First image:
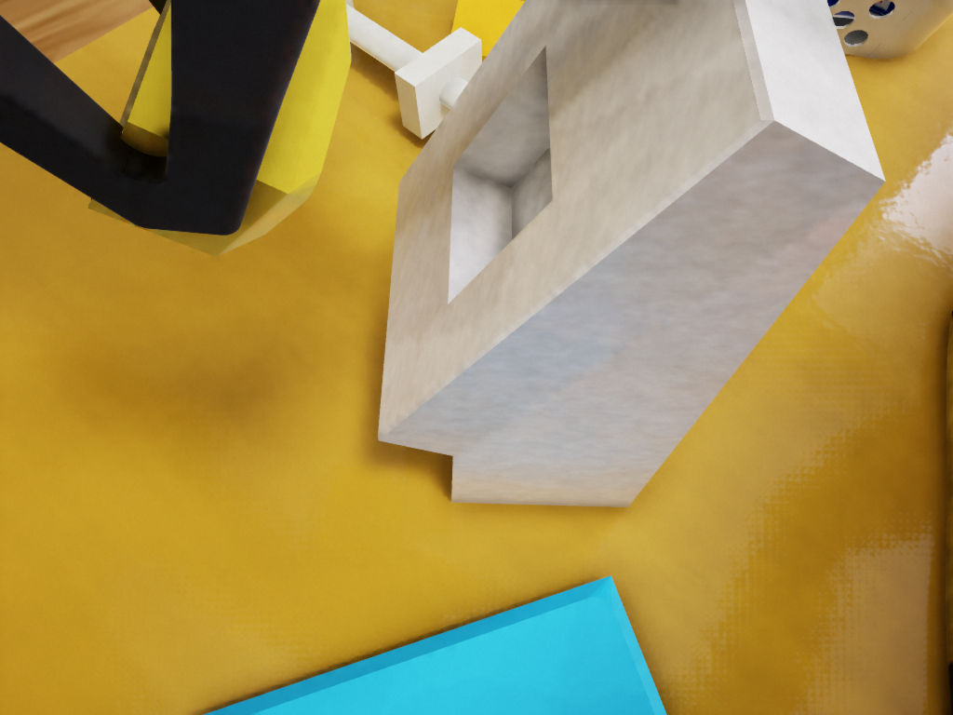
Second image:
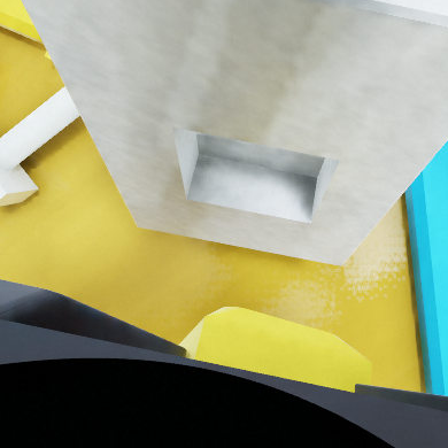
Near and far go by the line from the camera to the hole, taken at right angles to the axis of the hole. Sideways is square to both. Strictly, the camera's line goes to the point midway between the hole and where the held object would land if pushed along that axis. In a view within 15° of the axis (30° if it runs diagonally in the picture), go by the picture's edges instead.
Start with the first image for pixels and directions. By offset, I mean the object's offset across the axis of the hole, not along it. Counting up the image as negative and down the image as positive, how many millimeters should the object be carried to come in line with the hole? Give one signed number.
-6.6 mm

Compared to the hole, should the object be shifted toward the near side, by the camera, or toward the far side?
Toward the far side, 6.9 mm.

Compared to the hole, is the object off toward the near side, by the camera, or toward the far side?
Toward the near side, 6.9 mm.

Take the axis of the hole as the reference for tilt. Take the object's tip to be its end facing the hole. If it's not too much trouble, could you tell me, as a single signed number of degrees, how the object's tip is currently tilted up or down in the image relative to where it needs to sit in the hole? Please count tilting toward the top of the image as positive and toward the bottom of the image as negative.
-6°

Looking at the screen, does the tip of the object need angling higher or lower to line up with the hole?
Higher

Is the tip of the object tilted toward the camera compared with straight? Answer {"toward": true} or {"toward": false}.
{"toward": false}

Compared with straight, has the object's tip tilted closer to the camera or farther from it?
Farther from the camera.
